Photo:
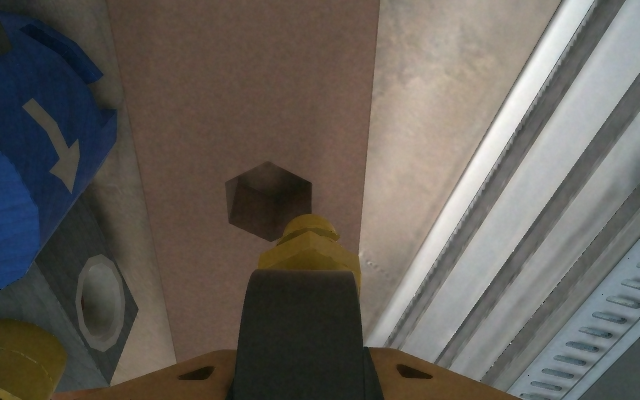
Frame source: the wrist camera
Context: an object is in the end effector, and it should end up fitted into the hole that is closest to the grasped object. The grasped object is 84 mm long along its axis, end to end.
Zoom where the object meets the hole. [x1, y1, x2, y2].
[140, 50, 490, 400]
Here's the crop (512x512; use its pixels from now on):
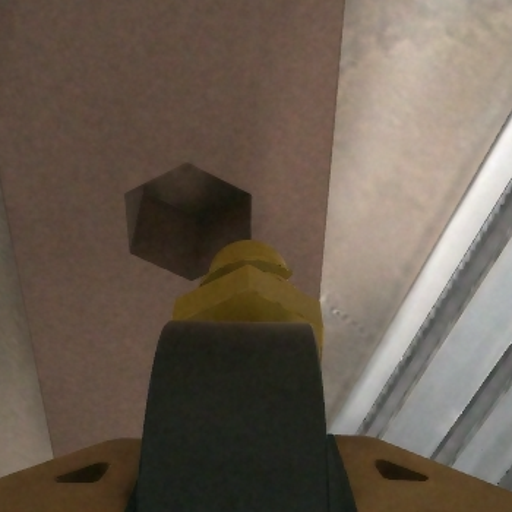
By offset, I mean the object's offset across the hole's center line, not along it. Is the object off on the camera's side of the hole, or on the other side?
the other side
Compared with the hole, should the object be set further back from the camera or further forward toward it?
Further forward
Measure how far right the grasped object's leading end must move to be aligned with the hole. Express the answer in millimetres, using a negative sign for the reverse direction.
-12.3
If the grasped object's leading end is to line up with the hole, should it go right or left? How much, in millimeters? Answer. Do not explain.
12.3 mm left
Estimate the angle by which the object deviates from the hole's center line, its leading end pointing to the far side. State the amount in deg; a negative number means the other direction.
+6
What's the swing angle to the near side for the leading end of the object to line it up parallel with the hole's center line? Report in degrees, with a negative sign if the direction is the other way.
+6
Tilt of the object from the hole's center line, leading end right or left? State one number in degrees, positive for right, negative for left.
+1
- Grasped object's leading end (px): (248, 269)
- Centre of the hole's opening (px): (189, 224)
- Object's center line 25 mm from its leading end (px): (247, 346)
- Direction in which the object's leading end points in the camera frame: [-0.01, -0.45, 0.89]
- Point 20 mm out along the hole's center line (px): (182, 284)
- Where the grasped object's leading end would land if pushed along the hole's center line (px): (248, 235)
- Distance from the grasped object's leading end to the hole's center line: 12.4 mm
